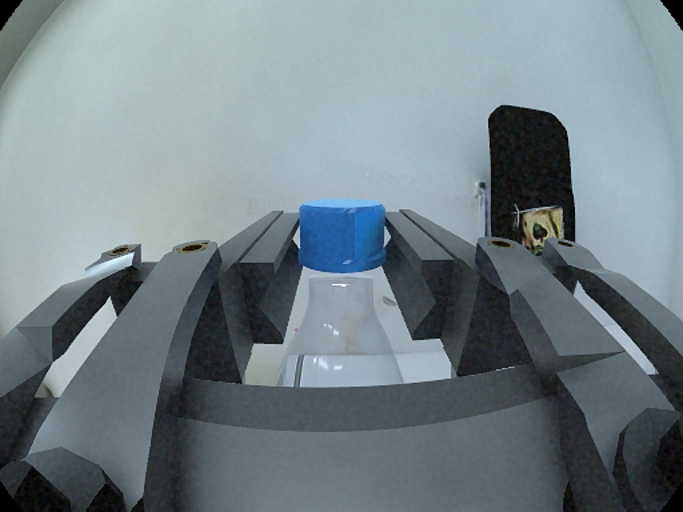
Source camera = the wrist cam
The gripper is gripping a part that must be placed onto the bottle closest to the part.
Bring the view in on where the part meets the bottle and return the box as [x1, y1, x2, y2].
[260, 200, 400, 340]
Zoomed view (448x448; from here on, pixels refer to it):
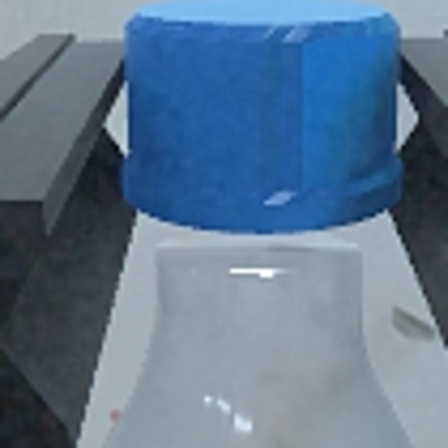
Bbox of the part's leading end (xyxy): [122, 148, 401, 234]
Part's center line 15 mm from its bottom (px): [262, 59]
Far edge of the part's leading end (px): [262, 148]
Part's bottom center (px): [262, 185]

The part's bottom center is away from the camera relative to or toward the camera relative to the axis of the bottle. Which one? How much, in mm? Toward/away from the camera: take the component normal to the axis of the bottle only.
Can't tell exactly from this view: somewhere between 8.0 mm toward and 4.0 mm away. I'd look again from closer, or from another side.
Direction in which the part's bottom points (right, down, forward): [0.00, 0.95, 0.30]
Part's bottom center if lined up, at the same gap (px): [257, 180]
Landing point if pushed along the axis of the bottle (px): [262, 257]

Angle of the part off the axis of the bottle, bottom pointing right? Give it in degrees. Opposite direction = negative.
0
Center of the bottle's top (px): [257, 249]
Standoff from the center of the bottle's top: 8.6 mm

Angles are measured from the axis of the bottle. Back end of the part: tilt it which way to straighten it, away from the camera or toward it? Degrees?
Away from the camera, 10°
